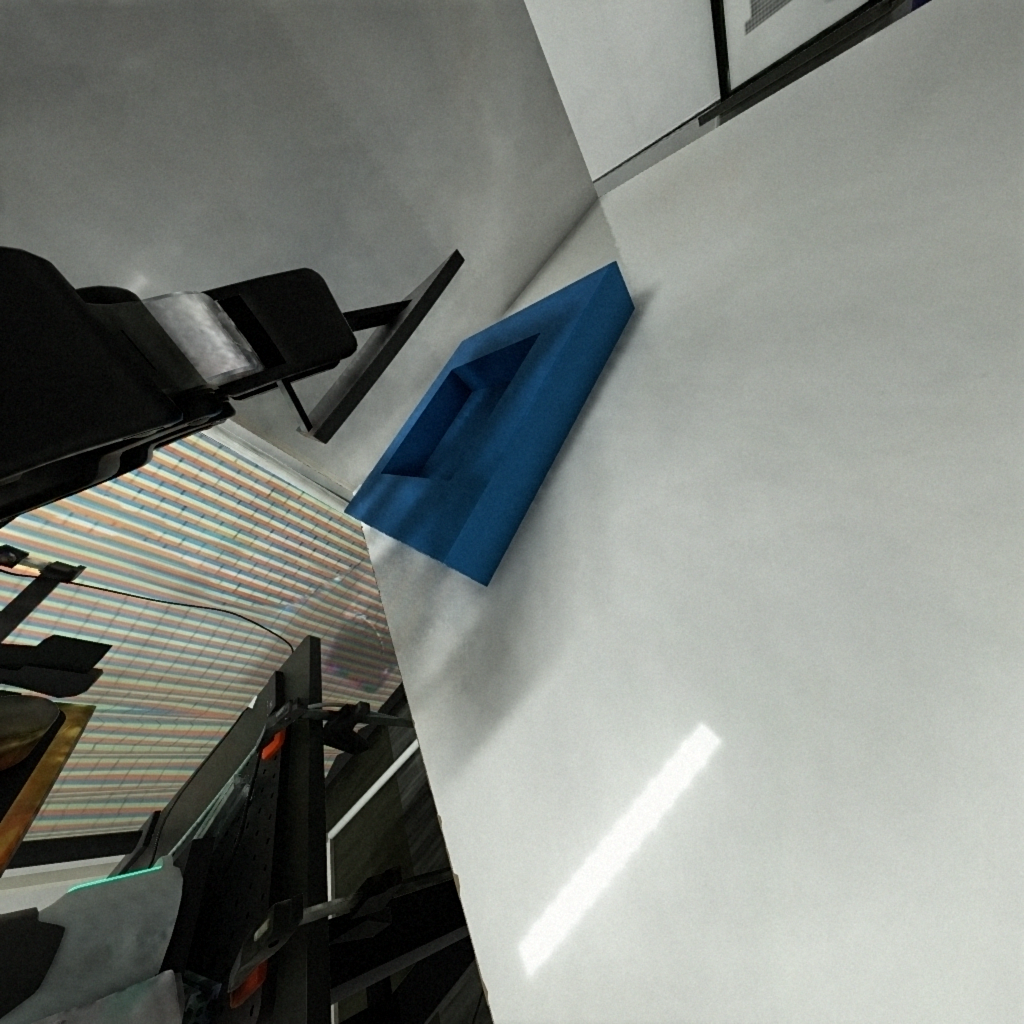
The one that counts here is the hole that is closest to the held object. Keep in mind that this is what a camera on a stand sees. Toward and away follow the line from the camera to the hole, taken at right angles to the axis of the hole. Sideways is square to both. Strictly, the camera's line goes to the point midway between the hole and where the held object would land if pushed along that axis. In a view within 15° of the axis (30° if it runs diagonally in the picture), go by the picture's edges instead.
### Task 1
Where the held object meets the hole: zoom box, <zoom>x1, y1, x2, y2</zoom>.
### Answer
<zoom>240, 170, 660, 590</zoom>
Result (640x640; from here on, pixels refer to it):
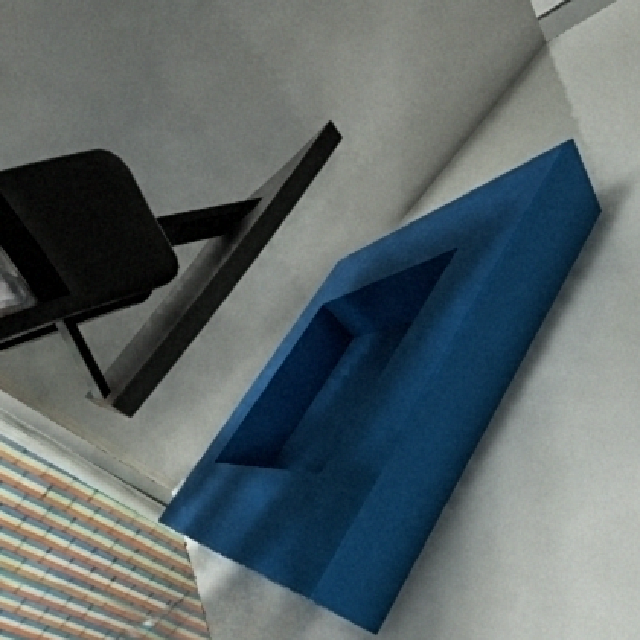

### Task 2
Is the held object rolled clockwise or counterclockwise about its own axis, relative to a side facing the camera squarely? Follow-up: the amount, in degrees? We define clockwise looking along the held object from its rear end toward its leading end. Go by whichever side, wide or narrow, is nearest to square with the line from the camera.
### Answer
16° counterclockwise

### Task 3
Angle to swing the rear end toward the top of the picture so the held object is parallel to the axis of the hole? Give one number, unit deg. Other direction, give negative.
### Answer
+1

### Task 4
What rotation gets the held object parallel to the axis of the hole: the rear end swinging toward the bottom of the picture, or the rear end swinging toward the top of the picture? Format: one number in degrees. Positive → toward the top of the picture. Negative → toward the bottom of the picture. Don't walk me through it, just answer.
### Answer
+1

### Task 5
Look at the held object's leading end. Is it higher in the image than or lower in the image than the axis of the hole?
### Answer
lower

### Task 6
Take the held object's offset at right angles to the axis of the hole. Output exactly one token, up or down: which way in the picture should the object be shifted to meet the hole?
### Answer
up

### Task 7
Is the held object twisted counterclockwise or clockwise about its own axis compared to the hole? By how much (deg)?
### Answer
6° clockwise
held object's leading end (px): [202, 298]
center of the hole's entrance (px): [321, 367]
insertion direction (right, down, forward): [0.60, 0.51, 0.62]
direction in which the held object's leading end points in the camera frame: [0.61, 0.49, 0.62]
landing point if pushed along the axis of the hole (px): [307, 392]
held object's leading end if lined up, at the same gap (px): [223, 271]
